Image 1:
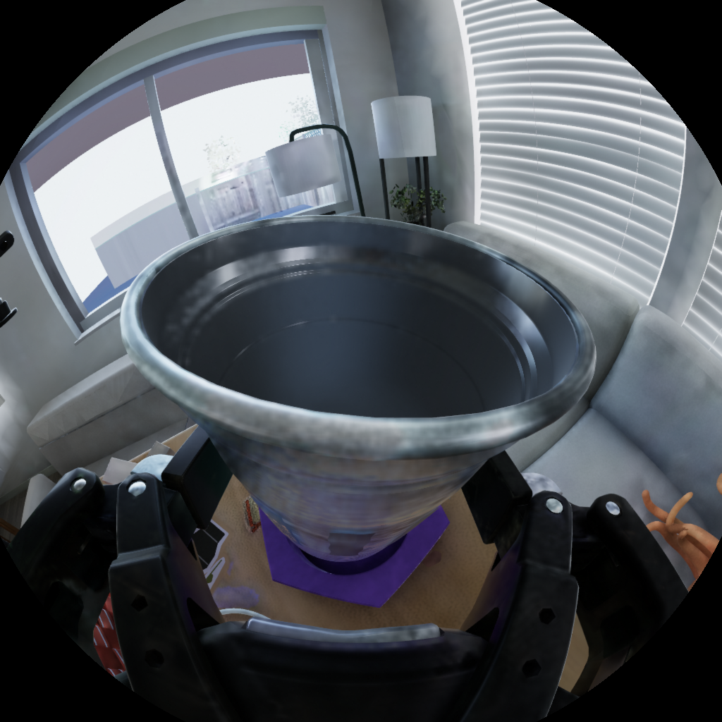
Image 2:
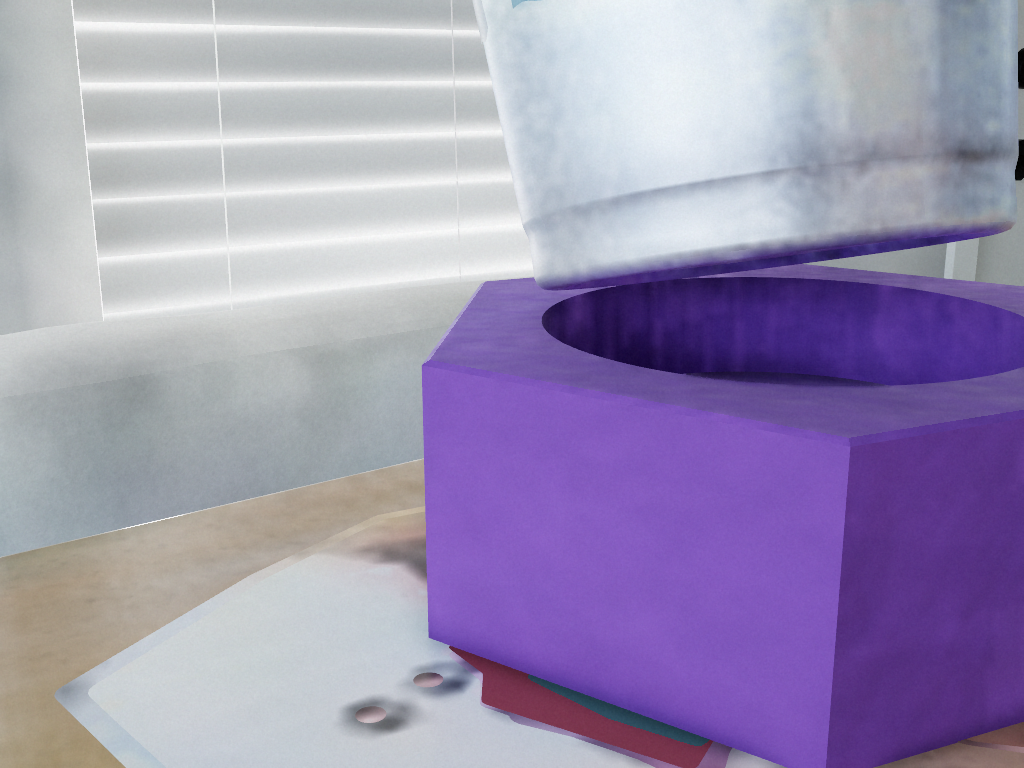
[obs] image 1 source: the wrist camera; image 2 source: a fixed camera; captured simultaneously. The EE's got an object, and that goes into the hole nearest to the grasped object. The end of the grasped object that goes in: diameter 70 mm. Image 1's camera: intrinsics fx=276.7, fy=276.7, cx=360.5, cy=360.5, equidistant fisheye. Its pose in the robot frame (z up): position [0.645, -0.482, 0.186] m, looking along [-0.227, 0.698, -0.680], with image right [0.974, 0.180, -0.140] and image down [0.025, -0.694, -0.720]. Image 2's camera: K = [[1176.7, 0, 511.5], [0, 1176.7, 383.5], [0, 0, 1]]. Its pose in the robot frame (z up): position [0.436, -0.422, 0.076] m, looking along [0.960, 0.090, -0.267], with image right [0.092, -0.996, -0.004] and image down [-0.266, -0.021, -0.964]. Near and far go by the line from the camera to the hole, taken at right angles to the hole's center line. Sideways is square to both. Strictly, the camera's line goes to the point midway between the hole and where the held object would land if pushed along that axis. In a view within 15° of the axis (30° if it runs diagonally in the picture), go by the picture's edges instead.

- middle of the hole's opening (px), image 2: [785, 320]
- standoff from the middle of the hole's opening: 8.6 mm
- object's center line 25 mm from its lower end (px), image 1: [342, 479]
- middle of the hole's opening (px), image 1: [344, 511]
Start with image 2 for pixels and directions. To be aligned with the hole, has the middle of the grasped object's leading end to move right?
yes
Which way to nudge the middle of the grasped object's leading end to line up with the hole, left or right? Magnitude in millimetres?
3.1 mm right
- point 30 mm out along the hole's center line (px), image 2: [798, 110]
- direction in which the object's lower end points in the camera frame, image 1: [-0.09, 0.79, 0.61]
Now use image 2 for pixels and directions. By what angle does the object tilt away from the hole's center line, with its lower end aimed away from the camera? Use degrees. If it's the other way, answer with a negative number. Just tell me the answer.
-11
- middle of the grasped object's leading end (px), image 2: [767, 263]
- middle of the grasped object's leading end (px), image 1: [340, 501]
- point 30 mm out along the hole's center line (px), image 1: [331, 493]
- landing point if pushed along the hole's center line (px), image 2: [763, 321]
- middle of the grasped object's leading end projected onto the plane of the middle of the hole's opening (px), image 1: [344, 505]
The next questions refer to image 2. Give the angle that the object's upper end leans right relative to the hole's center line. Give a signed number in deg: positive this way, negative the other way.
-9
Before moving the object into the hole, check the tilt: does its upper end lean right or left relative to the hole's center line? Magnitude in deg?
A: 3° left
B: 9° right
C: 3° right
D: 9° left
D
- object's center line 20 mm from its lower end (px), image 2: [751, 124]
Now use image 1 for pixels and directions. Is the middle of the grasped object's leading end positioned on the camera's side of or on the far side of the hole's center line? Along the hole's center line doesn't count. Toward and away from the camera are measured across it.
far side
